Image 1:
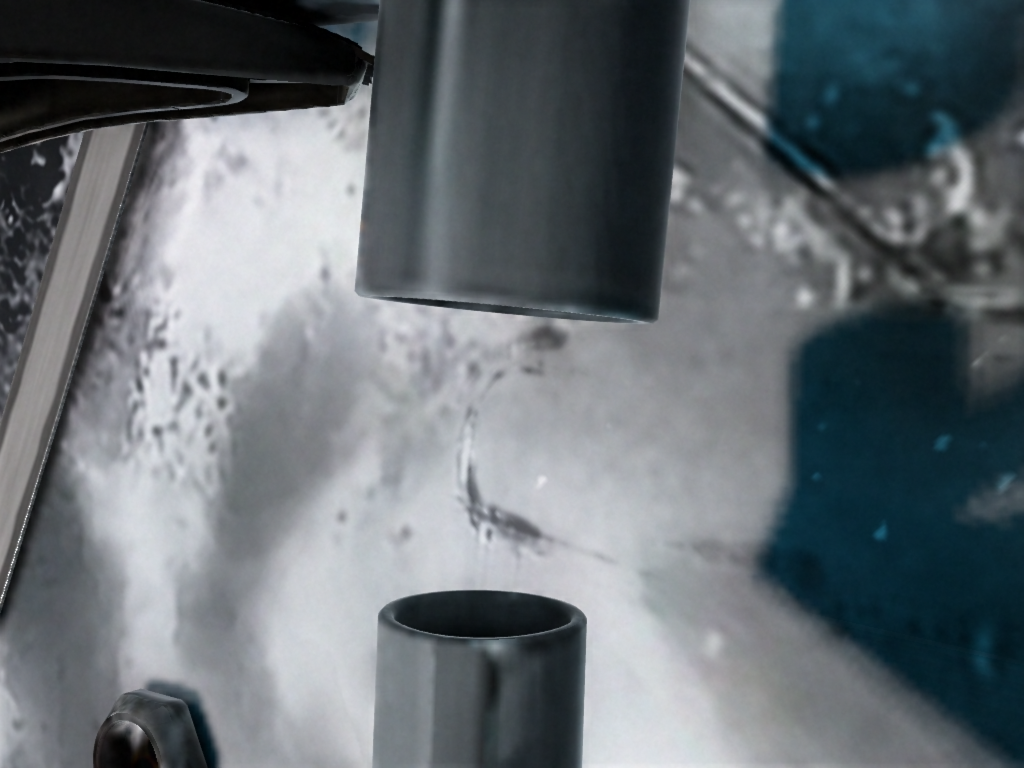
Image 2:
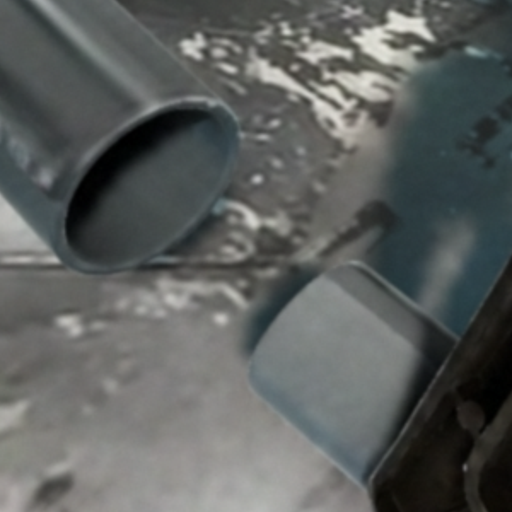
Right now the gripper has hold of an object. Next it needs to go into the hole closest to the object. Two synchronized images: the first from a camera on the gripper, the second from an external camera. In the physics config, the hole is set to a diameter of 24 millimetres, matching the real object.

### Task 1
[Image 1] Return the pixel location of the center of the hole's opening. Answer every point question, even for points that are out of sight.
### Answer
(506, 309)

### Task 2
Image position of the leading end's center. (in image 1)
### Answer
(483, 608)

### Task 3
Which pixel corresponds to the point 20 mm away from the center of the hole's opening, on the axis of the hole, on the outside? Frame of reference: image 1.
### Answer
(485, 523)

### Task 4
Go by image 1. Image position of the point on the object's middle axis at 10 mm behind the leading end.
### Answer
(479, 718)

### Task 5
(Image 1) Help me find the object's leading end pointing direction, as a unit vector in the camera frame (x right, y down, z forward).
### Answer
[0.03, -1.00, 0.02]

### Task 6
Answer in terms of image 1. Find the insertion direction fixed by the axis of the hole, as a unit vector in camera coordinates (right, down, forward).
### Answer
[0.10, -0.99, -0.05]

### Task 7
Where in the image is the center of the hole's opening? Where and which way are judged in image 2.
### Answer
(152, 190)

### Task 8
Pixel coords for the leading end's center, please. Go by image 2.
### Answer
(306, 325)

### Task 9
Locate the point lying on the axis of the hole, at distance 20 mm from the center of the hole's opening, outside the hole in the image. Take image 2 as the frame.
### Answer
(254, 295)

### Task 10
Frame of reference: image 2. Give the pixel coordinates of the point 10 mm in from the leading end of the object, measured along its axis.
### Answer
(370, 378)

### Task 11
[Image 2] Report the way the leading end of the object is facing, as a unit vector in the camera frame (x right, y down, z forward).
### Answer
[-0.75, -0.56, 0.35]

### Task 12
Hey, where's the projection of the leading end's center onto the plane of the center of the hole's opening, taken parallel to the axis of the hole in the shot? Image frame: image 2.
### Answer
(161, 178)

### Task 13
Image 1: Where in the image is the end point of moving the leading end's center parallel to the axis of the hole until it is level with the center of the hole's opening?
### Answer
(512, 309)

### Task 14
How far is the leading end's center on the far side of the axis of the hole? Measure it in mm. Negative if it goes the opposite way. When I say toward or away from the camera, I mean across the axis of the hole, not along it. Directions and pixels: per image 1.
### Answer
-1.9

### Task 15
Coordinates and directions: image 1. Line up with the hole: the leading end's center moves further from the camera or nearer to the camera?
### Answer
further

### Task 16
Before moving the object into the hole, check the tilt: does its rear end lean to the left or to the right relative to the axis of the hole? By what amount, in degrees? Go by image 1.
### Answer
right, 4°

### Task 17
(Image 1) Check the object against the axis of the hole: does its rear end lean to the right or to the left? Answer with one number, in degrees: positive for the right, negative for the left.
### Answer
+4

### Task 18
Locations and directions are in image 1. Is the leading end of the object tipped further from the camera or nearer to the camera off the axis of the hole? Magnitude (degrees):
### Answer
further, 4°

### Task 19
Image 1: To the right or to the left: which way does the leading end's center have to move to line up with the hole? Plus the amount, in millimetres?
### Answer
left, 0.6 mm
